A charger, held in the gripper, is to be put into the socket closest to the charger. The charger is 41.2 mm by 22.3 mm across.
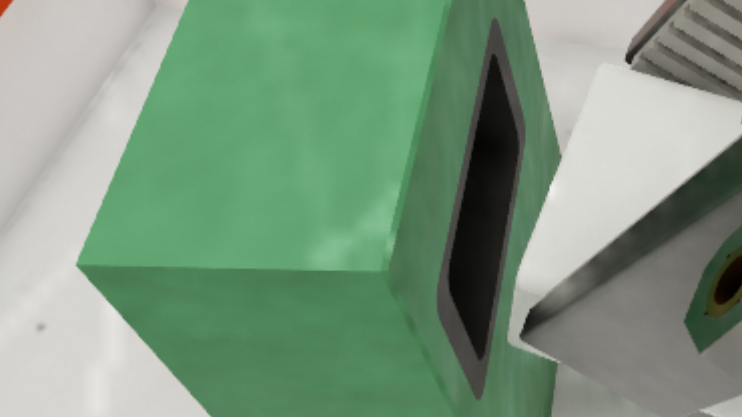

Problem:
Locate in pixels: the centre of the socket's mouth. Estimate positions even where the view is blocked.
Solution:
(487, 203)
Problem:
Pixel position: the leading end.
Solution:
(553, 200)
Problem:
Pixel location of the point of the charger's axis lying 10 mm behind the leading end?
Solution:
(617, 221)
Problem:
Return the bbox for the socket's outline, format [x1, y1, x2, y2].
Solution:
[445, 44, 520, 368]
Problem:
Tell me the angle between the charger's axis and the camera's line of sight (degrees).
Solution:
85°
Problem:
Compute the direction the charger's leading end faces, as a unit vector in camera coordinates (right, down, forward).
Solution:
[-0.93, -0.30, 0.19]
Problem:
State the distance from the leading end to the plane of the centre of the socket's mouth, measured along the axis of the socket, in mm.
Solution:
9 mm
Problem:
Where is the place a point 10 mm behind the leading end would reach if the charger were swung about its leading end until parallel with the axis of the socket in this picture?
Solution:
(620, 200)
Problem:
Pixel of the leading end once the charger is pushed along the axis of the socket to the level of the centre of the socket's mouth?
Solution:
(495, 200)
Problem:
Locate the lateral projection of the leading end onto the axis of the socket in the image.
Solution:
(546, 204)
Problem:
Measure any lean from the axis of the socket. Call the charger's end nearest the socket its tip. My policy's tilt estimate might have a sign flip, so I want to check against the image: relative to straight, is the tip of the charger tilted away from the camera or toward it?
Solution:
The tip is tilted toward the camera.
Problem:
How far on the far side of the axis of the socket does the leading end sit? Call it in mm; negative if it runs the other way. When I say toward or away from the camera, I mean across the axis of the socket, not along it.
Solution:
5
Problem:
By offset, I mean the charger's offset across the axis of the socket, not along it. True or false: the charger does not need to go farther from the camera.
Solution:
True
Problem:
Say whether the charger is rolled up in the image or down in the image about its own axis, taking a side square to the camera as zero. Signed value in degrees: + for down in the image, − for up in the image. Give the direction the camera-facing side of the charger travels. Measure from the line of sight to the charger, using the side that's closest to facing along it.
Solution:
-34
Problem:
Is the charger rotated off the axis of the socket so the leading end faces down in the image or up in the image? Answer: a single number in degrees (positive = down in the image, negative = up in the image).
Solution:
-17
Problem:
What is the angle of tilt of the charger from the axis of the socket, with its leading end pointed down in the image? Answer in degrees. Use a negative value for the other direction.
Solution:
-17
